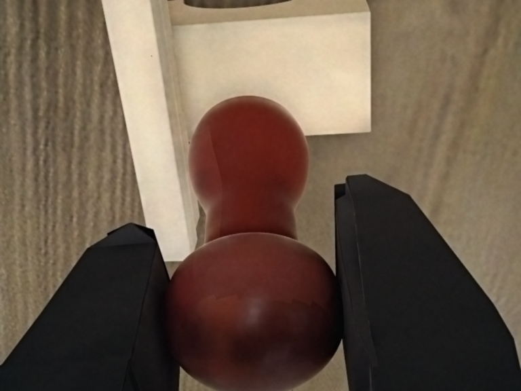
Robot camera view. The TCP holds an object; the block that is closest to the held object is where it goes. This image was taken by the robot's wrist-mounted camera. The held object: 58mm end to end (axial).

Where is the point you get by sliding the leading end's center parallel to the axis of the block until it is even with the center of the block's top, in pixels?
(256,101)
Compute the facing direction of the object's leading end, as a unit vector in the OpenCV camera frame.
[-0.03, -0.62, 0.78]
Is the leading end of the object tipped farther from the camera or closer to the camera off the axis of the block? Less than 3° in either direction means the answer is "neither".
closer
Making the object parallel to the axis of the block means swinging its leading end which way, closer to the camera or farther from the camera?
farther
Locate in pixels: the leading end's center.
(248,140)
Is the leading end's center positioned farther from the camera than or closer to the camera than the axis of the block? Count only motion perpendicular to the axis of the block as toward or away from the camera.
farther
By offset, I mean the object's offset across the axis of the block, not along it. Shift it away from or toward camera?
Toward
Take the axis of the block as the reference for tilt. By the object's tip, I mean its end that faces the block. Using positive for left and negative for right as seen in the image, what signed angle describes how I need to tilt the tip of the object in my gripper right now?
-7°
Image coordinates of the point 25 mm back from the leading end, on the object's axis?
(250,218)
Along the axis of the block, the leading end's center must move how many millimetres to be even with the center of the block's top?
23.0 mm
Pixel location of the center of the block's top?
(276,81)
